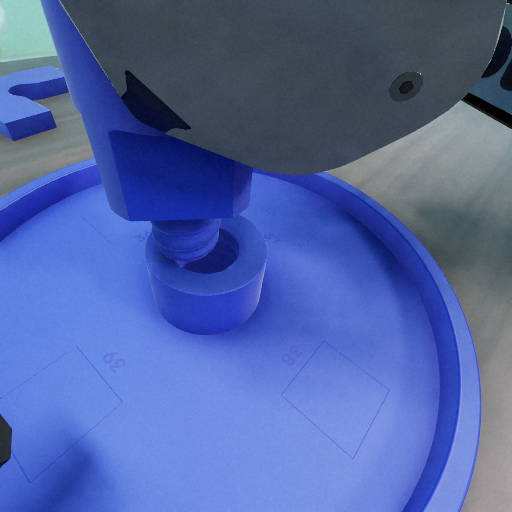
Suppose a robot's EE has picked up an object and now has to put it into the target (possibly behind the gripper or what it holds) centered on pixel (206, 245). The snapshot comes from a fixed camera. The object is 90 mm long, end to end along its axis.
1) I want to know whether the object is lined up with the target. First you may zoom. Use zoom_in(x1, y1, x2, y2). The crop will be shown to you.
zoom_in(50, 120, 290, 360)
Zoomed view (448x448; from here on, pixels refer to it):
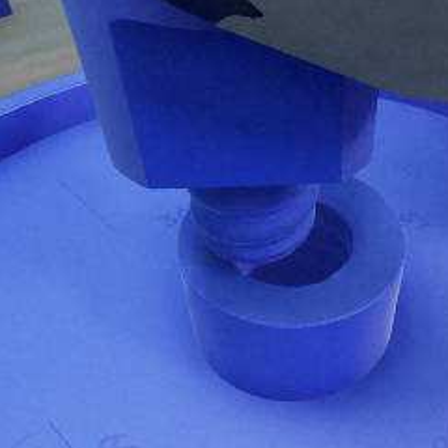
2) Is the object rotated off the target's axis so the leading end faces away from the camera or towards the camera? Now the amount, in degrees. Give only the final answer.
1° towards
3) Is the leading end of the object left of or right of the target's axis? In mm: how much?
6.9 mm left
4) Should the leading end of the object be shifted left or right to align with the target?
Right
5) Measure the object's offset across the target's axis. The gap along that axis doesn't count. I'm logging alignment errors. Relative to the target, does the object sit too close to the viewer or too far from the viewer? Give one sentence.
It sits too close to the viewer.
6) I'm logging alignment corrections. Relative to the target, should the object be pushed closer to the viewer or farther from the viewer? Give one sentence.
It should be pushed farther from the viewer.
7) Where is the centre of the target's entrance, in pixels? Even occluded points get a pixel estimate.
(292, 234)
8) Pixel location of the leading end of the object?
(255, 234)
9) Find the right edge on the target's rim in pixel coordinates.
(359, 232)
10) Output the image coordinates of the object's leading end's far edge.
(255, 203)
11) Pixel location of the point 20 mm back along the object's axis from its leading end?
(247, 145)
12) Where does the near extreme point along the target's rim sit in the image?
(297, 287)
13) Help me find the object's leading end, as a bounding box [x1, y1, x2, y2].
[206, 203, 303, 269]
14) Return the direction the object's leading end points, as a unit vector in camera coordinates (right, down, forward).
[-0.09, 0.69, 0.72]
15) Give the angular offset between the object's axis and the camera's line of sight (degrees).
46
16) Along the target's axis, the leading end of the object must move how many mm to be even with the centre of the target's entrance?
1.7 mm
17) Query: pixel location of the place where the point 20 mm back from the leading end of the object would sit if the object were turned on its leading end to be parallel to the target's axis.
(248, 146)
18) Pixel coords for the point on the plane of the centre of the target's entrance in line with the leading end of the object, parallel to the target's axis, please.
(256, 240)
